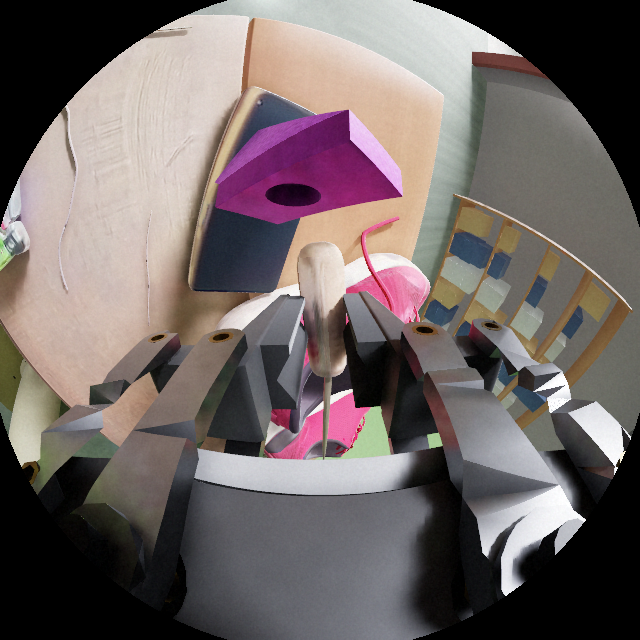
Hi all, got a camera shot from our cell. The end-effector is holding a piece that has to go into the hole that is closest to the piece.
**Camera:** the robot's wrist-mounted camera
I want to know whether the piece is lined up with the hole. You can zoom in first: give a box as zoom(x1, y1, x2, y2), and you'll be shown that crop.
zoom(170, 70, 470, 370)
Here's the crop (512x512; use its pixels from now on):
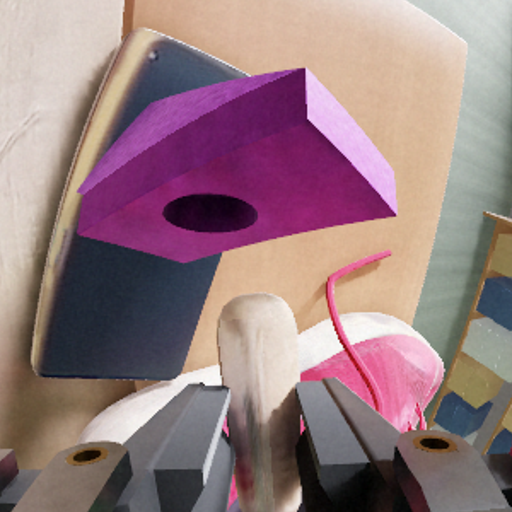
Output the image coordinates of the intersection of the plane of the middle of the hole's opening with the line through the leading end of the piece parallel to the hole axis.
(256, 212)
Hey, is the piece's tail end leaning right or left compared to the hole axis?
Right
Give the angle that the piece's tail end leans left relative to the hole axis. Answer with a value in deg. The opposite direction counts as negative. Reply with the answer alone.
-8
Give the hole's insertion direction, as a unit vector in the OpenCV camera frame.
[0.04, -0.99, -0.10]
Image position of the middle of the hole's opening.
(210, 215)
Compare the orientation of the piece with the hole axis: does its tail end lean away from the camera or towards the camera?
Away
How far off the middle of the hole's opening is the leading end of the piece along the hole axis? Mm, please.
24.7 mm
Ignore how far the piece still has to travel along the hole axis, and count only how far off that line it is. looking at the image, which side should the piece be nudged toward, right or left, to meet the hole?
left
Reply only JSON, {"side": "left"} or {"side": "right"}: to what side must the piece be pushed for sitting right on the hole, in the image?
{"side": "left"}
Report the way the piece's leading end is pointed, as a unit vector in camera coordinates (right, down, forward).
[-0.08, -0.93, -0.35]
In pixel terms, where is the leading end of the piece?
(253, 293)
